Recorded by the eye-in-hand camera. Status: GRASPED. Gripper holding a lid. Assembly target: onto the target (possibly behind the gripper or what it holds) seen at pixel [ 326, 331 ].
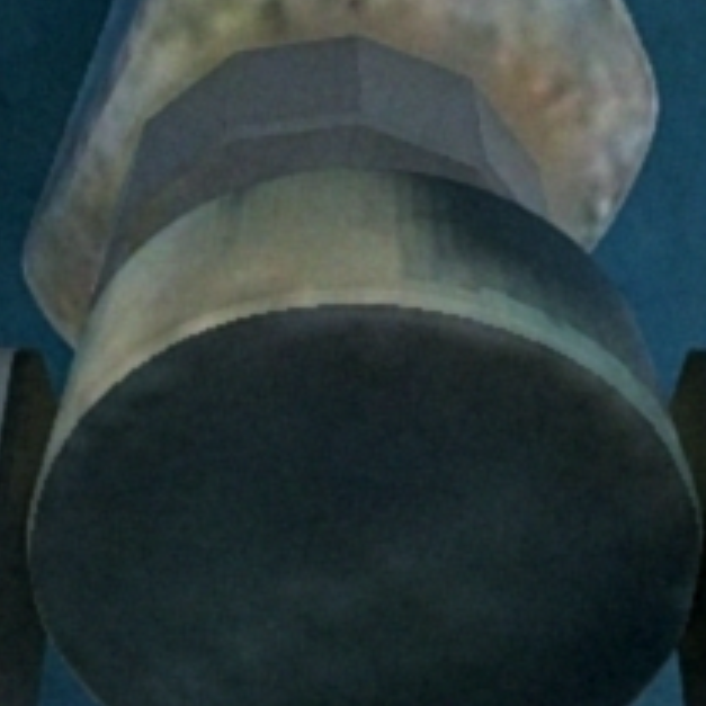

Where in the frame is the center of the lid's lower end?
(357, 431)
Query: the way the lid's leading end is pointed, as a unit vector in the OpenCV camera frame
[0.04, -0.59, 0.80]
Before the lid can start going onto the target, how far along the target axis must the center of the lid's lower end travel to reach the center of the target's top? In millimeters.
19.5 mm
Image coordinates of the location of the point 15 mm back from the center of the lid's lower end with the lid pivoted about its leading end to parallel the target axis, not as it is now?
(359, 525)
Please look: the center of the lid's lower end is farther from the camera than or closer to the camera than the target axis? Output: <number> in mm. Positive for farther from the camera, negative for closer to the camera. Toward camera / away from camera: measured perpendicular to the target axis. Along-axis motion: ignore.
-0.4
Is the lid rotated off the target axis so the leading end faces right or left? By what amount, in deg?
0°
